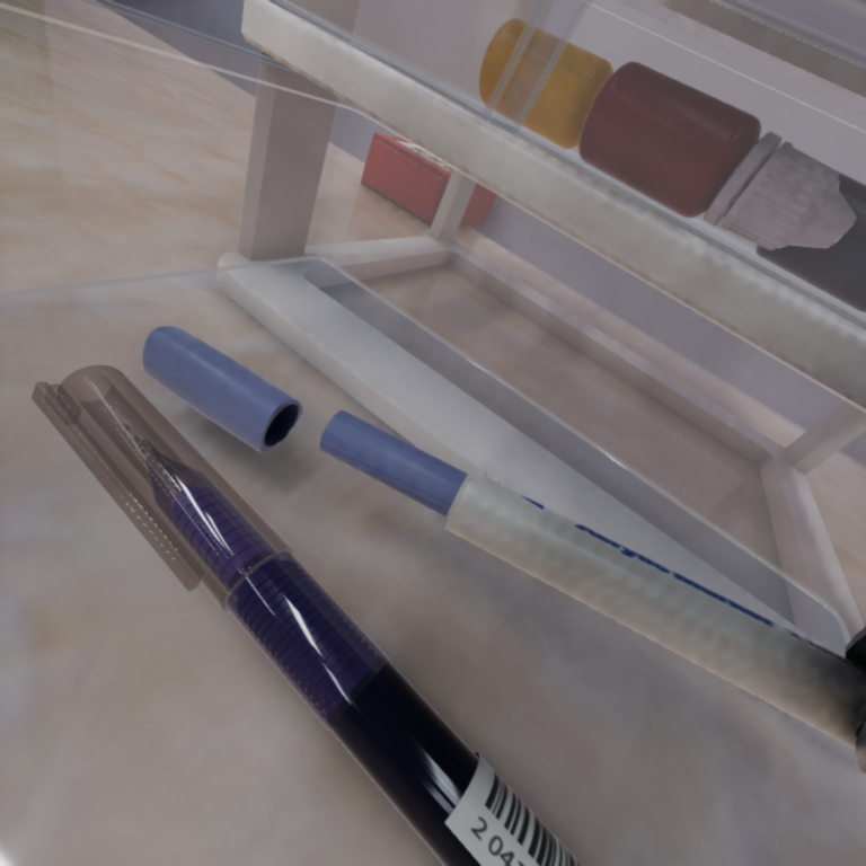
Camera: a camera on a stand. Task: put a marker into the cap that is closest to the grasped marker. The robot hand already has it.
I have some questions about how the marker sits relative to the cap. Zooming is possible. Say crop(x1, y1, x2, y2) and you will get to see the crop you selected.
crop(180, 310, 510, 640)
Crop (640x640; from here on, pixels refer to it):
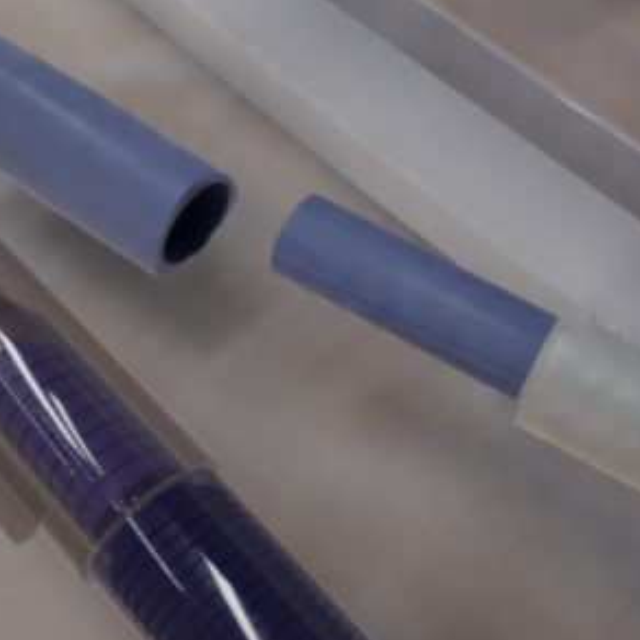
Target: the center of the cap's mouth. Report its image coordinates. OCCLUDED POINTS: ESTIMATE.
[197, 222]
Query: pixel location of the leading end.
[297, 234]
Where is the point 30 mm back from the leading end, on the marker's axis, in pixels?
[563, 372]
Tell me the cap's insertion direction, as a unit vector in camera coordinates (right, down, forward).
[-0.84, -0.53, 0.09]
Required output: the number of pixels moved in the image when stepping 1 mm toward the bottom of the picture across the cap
9.8
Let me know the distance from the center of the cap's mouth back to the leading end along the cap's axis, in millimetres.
10 mm
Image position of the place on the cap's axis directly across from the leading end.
[275, 273]
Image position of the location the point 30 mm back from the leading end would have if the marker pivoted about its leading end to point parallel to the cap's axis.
[549, 395]
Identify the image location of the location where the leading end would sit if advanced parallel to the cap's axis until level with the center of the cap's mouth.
[218, 184]
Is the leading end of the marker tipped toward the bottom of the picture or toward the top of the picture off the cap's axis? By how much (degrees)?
down, 4.8°
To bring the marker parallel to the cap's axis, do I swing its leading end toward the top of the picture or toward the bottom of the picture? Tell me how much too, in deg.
up, 4.8°
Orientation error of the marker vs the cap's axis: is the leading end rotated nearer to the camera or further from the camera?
further
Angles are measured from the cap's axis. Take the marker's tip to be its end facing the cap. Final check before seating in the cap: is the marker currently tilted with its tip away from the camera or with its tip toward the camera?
It is tilted with its tip 4.0° away from the camera.
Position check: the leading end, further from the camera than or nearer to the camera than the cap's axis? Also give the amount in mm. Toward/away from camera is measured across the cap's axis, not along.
nearer, 1 mm
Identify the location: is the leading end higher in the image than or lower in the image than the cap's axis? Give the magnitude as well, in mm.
higher, 4 mm
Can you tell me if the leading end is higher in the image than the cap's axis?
yes
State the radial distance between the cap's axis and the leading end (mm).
5 mm
